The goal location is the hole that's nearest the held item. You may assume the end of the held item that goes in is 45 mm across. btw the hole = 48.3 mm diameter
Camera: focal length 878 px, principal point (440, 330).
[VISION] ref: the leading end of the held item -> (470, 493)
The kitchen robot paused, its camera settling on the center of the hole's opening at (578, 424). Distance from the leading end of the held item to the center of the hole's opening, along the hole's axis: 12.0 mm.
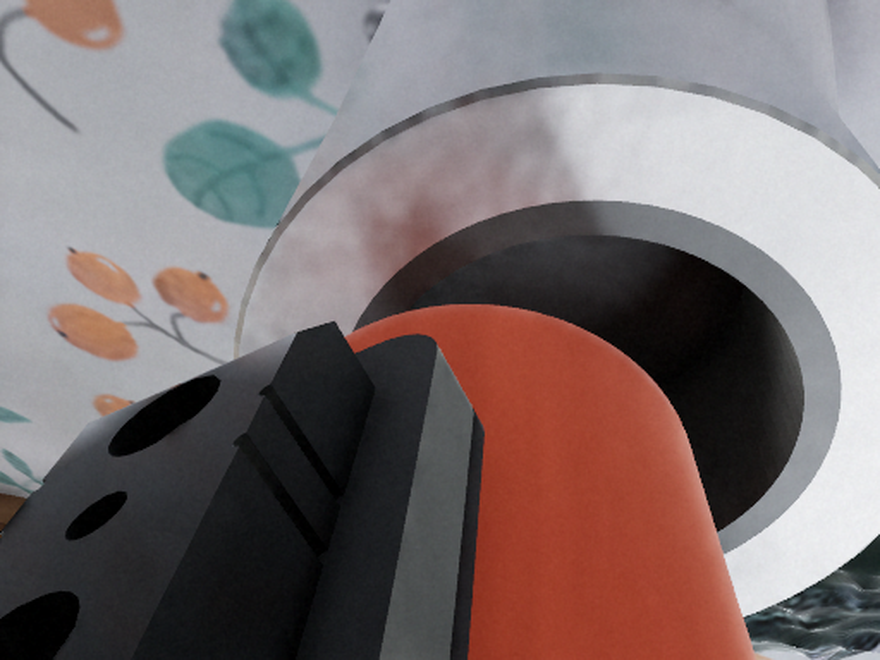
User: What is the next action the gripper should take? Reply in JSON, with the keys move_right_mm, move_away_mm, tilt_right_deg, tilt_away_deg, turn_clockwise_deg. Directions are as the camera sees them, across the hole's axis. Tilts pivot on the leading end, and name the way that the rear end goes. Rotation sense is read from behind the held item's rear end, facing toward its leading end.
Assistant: {"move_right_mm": 11.4, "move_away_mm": 0.3, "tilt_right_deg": -1, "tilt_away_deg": 7, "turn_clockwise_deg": 0}
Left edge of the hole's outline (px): (366, 417)
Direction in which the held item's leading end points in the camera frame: [0.08, -0.45, 0.89]
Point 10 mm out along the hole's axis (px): (581, 486)
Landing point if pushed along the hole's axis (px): (477, 418)
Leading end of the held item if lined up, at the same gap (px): (582, 500)
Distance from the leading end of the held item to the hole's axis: 0.0114 m
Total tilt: 7°
